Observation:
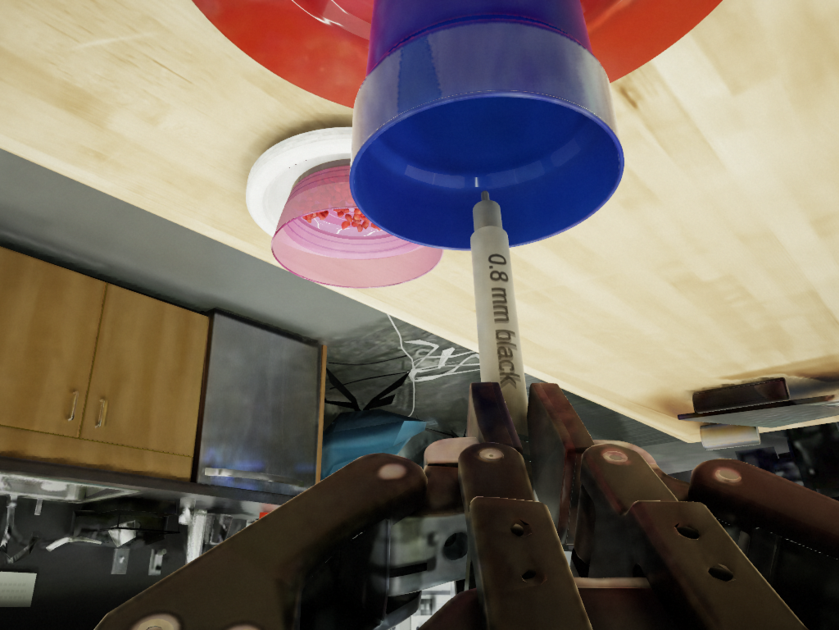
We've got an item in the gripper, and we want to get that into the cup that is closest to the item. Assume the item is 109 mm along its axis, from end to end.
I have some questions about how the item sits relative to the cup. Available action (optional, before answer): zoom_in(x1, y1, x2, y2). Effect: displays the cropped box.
zoom_in(260, 0, 740, 480)
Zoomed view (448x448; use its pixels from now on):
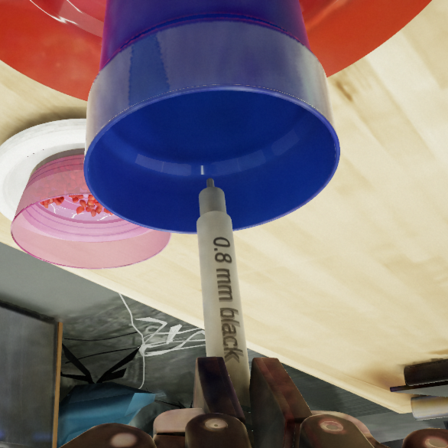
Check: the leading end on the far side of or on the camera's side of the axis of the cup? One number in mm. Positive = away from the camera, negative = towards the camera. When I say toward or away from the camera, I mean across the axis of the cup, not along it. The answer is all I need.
0
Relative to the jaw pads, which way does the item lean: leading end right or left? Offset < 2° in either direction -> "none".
none
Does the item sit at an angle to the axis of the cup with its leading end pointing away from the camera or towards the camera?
away
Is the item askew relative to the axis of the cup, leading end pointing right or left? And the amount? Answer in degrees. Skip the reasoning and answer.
1° left
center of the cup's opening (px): (210, 172)
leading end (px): (209, 178)
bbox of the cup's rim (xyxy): [87, 89, 336, 230]
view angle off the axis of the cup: 57°
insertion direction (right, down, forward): [-0.02, -0.92, 0.38]
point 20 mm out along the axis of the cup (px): (213, 223)
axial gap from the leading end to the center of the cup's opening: 2 mm
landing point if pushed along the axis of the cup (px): (209, 173)
